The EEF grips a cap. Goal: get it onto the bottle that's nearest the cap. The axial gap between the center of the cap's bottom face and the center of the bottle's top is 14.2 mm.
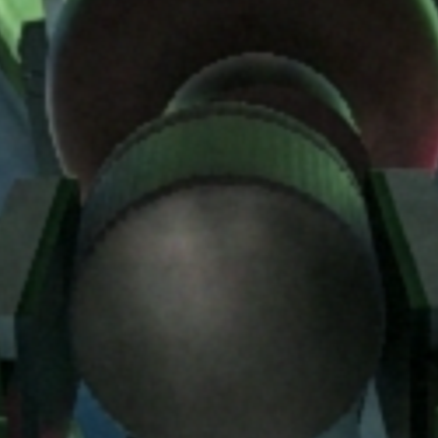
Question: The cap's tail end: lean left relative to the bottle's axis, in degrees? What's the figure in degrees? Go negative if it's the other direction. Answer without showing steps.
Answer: 1.1

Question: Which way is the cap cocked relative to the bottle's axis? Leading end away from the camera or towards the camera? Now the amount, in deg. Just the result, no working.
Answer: Towards, 5.9 degrees

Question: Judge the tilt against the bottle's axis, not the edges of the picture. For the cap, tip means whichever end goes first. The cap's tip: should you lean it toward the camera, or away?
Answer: away

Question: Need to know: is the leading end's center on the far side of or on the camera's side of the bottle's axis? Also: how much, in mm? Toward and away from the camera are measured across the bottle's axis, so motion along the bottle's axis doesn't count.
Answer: 0 mm

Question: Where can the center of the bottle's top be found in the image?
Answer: x=264, y=194

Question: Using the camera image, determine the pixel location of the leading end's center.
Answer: x=224, y=235

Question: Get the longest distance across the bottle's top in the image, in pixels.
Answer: 225 px

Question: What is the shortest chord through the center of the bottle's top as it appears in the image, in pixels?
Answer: 213 px

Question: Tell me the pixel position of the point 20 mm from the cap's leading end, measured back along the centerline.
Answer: x=226, y=317

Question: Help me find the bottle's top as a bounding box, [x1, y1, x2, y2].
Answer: [152, 85, 375, 301]

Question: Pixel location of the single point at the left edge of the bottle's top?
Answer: x=151, y=206

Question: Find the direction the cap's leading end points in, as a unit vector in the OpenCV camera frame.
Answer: [-0.01, -0.28, 0.96]

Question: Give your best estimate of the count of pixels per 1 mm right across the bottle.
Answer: 8.1

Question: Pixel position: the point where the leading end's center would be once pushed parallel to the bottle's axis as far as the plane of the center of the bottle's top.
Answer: x=222, y=199

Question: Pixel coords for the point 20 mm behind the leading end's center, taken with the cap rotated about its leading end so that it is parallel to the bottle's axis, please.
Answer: x=228, y=298

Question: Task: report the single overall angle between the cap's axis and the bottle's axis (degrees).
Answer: 6.0 degrees
